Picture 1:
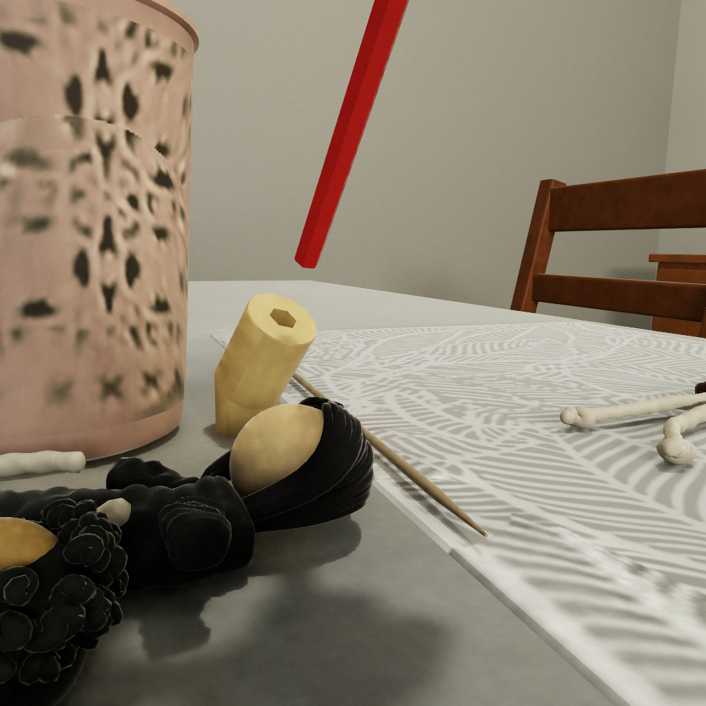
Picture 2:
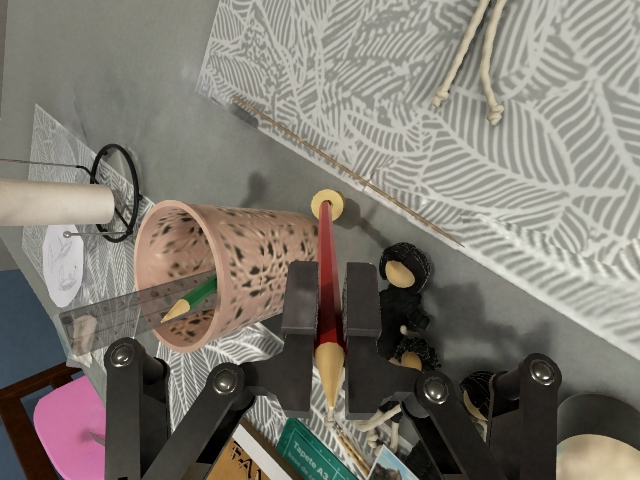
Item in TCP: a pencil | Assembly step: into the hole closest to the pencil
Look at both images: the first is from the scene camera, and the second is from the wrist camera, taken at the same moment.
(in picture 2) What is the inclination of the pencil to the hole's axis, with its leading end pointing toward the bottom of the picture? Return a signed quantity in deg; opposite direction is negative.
-10.2
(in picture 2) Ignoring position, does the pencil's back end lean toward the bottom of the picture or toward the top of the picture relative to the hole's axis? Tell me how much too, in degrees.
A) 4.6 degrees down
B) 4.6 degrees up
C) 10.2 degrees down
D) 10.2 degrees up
C
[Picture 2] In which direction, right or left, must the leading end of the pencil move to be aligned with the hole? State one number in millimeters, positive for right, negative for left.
2
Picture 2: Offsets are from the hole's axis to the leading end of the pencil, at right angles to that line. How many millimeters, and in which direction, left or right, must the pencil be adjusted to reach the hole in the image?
2 mm, right
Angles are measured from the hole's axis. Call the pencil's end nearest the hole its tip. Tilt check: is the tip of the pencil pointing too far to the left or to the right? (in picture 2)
right
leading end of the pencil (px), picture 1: (306, 261)
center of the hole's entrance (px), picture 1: (283, 318)
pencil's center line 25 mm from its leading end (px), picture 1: (331, 185)
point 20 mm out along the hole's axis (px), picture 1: (310, 266)
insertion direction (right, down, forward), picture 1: [-0.45, 0.70, 0.56]
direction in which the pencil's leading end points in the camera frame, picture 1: [-0.31, 0.68, 0.66]
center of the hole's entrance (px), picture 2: (327, 205)
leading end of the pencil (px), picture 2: (325, 206)
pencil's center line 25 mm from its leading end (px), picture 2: (325, 215)
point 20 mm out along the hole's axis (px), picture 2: (328, 206)
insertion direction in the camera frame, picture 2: [-0.03, -0.13, 0.99]
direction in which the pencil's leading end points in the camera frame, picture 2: [0.01, -0.30, 0.95]
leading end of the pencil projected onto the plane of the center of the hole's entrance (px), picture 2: (323, 205)
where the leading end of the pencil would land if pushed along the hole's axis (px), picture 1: (279, 312)
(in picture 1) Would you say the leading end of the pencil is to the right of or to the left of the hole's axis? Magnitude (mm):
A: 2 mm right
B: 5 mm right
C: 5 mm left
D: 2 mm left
D
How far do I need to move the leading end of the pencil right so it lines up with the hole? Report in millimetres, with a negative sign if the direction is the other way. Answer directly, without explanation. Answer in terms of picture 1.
2
